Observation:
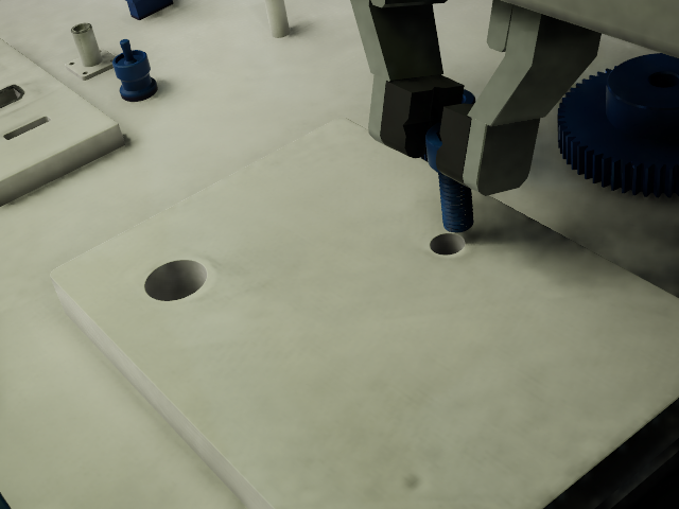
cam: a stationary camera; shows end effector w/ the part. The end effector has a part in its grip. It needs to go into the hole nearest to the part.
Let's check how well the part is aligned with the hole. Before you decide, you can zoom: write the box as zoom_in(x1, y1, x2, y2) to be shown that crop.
zoom_in(370, 150, 500, 280)
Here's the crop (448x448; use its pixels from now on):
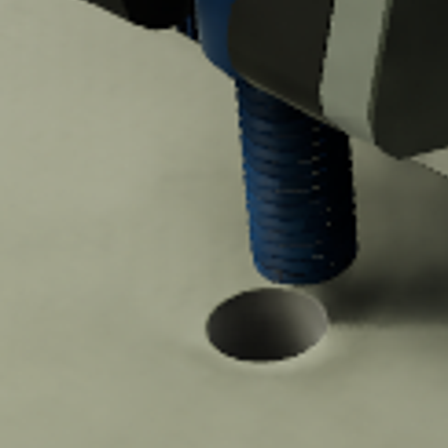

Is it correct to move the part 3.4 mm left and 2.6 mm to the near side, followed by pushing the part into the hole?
Yes. It's already straight, so go ahead.
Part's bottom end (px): (305, 254)
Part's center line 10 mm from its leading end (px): (296, 148)
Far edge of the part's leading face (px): (301, 222)
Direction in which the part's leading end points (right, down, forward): [0.14, 0.77, 0.62]
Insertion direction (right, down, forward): [0.14, 0.78, 0.62]
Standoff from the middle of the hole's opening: 4.3 mm
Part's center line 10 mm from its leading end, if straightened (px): (295, 147)
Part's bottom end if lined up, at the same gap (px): (262, 279)
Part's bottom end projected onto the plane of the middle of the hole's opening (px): (309, 298)
